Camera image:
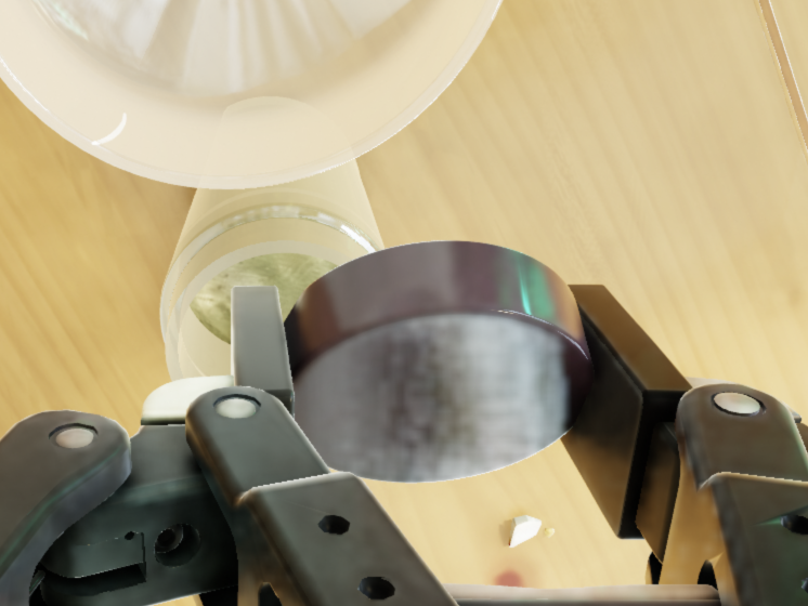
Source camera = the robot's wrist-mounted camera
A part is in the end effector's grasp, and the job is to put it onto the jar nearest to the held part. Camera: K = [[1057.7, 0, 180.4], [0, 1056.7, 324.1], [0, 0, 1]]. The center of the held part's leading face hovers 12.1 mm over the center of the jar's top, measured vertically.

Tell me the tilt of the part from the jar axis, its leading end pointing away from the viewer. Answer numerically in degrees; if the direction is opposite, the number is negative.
-25

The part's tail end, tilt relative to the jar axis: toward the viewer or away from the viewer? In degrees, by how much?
Away, 25°

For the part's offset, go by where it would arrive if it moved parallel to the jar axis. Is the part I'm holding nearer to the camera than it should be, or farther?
It's nearer than it should be.

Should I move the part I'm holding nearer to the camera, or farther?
I should move it farther.

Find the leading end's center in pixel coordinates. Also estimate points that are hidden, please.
(422, 339)

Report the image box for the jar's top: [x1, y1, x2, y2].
[165, 240, 400, 449]

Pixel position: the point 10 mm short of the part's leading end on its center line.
(431, 395)

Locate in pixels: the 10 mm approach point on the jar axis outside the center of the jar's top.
(285, 379)

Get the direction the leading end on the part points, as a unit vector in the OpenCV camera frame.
[0.02, -0.79, 0.62]

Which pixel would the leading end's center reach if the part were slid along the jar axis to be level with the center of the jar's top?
(410, 305)

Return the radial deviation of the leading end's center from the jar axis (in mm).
21.6 mm
